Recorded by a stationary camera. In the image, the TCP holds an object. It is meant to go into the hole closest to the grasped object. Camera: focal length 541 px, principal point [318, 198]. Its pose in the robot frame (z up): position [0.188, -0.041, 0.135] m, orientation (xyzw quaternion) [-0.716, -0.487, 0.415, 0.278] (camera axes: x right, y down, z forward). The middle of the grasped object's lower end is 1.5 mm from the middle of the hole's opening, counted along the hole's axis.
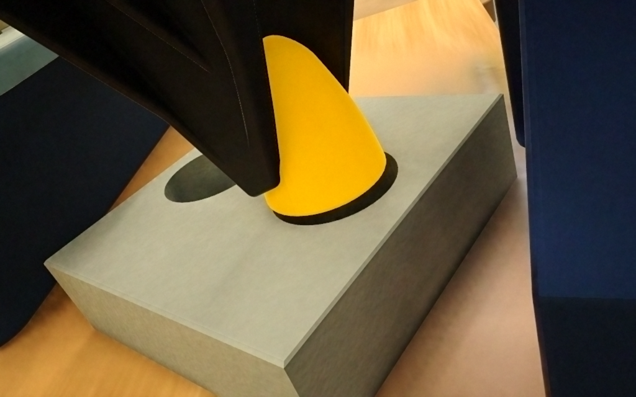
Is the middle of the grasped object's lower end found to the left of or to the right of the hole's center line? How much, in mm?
Left, 1 mm
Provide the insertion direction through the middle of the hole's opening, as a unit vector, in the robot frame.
[0.00, 0.00, -1.00]
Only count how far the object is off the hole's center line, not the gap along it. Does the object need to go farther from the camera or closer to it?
Closer to the camera, by 1 mm.
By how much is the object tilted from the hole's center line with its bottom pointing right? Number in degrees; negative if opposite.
1
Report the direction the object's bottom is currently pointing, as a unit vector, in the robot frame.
[0.02, 0.01, -1.00]
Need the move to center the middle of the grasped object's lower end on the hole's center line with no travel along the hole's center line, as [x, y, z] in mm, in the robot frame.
[1.0, 1.3, 0.0]
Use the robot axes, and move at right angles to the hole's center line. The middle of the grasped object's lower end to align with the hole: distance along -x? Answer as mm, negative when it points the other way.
-1
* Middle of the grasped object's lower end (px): [325, 179]
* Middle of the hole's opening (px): [333, 183]
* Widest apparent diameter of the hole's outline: 133 px
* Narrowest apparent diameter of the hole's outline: 65 px
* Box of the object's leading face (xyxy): [267, 146, 386, 217]
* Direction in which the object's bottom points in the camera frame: [0.34, 0.81, 0.48]
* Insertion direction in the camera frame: [0.32, 0.80, 0.50]
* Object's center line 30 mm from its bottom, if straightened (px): [284, 72]
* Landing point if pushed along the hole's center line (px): [327, 183]
